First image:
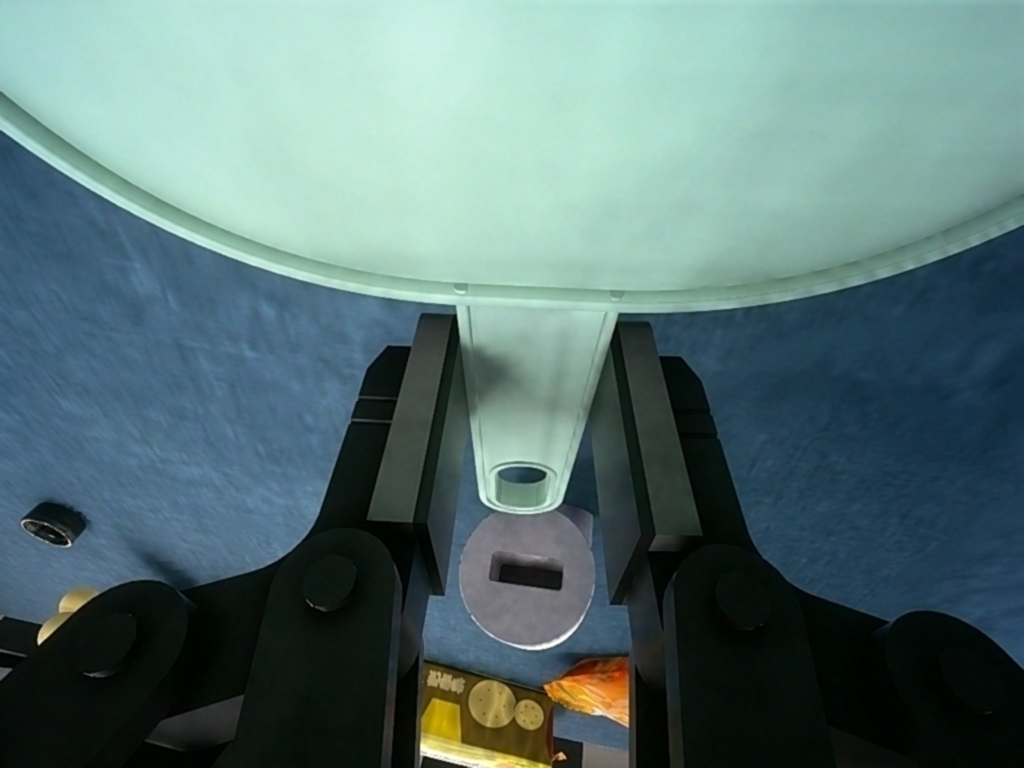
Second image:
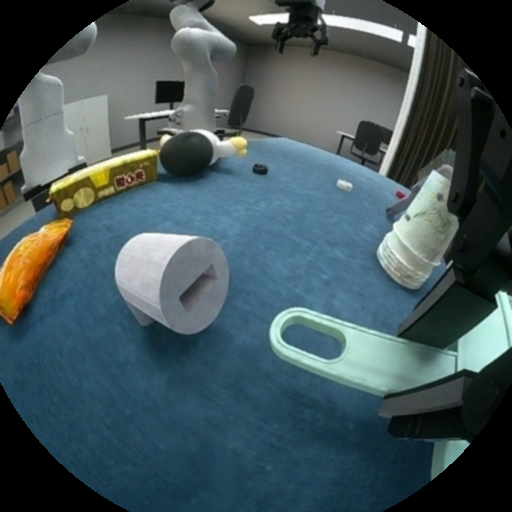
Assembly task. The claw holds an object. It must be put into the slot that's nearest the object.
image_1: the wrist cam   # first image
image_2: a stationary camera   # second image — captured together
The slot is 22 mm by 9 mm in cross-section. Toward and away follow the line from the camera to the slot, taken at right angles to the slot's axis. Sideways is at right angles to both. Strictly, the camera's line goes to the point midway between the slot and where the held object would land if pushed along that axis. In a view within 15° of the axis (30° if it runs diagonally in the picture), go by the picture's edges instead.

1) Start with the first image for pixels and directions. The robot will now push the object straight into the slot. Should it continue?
No. Swing the object's tail end 6° left and 7° down in the image, pivoting on its leading end. Roll it 6° clockwise, as seen from its tail end. Move the object 13 mm down in the image. Then push it straight in.
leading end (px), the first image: (520, 501)
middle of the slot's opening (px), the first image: (526, 570)
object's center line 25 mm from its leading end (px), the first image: (524, 457)
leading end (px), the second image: (273, 324)
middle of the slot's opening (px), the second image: (200, 287)
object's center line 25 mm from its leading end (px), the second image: (334, 349)
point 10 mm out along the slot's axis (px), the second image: (218, 293)
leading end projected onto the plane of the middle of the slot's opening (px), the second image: (211, 305)
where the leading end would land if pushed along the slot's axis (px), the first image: (526, 527)
